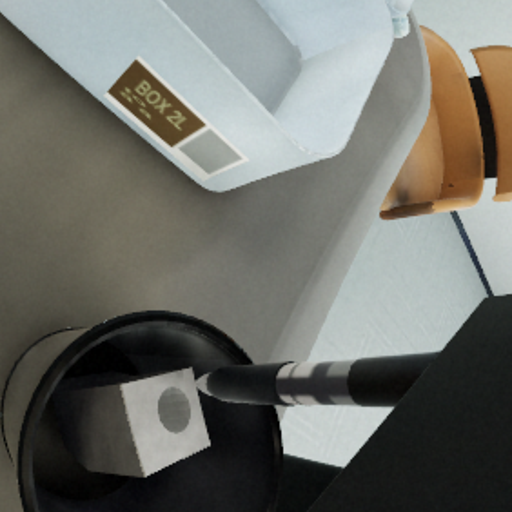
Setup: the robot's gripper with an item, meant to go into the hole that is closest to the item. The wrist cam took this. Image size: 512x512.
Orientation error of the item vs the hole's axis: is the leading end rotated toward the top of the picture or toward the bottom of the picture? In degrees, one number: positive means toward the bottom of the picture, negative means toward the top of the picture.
-4
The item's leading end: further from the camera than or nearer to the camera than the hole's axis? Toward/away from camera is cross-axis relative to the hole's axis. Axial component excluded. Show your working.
Leading end at (198, 383), hole at (174, 410)
Gap along the axis ≈ 10.3 mm
Pushed straight in, it lands at (178, 386)
Its miss has a component of 7.2 px further from the camera
Scale that way ≈ 2.03 px/mm
Offset = 7.2 / 2.03 = 3.5 mm
Final answer: further
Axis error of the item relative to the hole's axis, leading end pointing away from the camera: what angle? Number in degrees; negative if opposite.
20
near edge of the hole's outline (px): (157, 412)
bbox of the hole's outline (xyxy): [157, 387, 190, 433]
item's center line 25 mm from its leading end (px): (235, 384)
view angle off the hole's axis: 42°
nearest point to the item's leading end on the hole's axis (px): (194, 408)
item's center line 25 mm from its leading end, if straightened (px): (255, 376)
